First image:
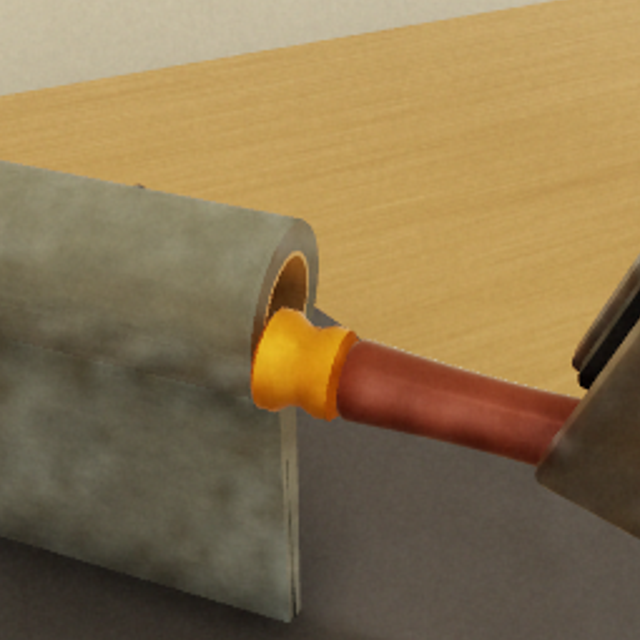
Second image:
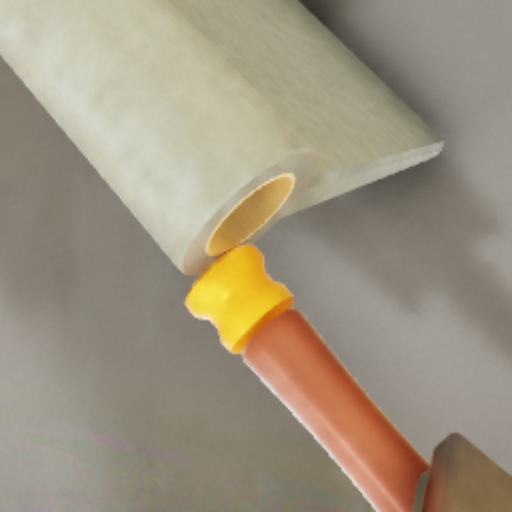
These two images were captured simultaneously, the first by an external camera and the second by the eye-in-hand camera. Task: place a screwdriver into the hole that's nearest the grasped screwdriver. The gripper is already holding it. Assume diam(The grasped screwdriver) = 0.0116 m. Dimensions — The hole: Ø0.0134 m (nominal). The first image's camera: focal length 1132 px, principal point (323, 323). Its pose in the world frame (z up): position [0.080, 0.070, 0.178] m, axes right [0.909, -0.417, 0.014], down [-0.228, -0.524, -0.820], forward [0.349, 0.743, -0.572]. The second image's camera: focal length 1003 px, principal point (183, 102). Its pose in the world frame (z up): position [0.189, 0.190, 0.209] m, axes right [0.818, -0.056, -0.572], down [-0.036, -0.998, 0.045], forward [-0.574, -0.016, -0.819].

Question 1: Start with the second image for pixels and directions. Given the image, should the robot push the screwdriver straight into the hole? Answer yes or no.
No. Shift the screwdriver 7.9 mm to the right and 4.6 mm nearer to the camera. Then guide it straight in.
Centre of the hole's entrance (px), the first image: (286, 311)
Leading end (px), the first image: (267, 356)
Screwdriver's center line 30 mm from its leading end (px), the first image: (530, 425)
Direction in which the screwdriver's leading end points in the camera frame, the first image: [-0.93, -0.23, 0.27]
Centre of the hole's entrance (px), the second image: (251, 215)
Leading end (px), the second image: (217, 272)
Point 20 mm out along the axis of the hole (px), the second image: (362, 339)
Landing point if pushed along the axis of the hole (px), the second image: (210, 264)
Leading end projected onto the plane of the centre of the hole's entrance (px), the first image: (256, 353)
